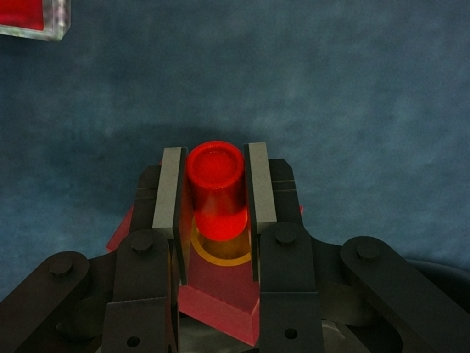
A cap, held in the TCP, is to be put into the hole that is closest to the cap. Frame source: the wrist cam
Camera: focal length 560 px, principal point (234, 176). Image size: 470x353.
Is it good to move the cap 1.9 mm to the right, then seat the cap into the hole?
Not yet. Swing the cap's tail end 4.3° nearer to the camera, pivoting on its leading end. Then make that move, and push it straight in.
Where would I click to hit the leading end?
(221, 218)
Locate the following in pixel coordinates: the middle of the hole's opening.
(228, 229)
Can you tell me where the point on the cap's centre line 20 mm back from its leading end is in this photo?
(217, 184)
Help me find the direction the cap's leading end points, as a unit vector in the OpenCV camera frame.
[0.04, 0.58, 0.81]
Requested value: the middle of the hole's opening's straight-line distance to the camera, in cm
19.6 cm
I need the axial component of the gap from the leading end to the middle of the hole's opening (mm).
9.0
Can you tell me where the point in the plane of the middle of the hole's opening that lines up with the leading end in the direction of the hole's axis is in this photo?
(223, 230)
